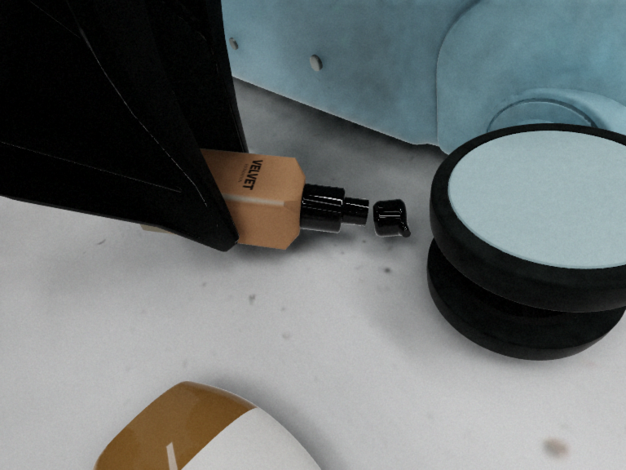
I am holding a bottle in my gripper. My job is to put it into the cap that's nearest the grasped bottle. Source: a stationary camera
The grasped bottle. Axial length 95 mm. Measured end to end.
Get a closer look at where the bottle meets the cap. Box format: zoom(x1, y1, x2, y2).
zoom(260, 150, 410, 300)
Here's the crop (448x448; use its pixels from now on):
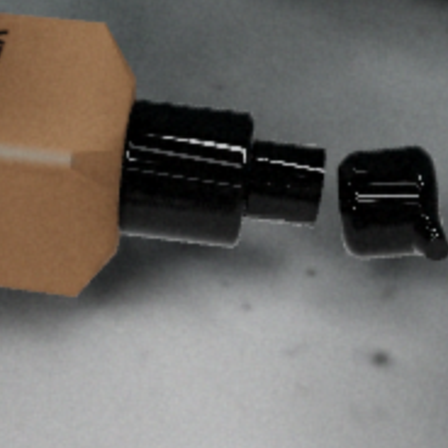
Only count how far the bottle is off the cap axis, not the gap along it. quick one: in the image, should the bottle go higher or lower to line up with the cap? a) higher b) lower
b
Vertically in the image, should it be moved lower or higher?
Lower
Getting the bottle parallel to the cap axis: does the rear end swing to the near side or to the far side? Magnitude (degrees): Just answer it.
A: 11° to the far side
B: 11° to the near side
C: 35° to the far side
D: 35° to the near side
A
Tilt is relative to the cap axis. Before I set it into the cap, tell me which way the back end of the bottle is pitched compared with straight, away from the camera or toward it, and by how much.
Toward the camera by 11°
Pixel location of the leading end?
[318, 186]
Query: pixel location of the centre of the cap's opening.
[341, 206]
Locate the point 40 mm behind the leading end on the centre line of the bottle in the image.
[34, 153]
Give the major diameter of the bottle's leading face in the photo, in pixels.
81 px
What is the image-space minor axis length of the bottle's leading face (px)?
10 px
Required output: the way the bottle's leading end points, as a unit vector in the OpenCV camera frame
[0.99, 0.12, -0.04]
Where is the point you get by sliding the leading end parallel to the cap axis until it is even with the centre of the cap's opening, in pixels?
[339, 184]
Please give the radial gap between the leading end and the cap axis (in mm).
3 mm
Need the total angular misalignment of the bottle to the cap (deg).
16°
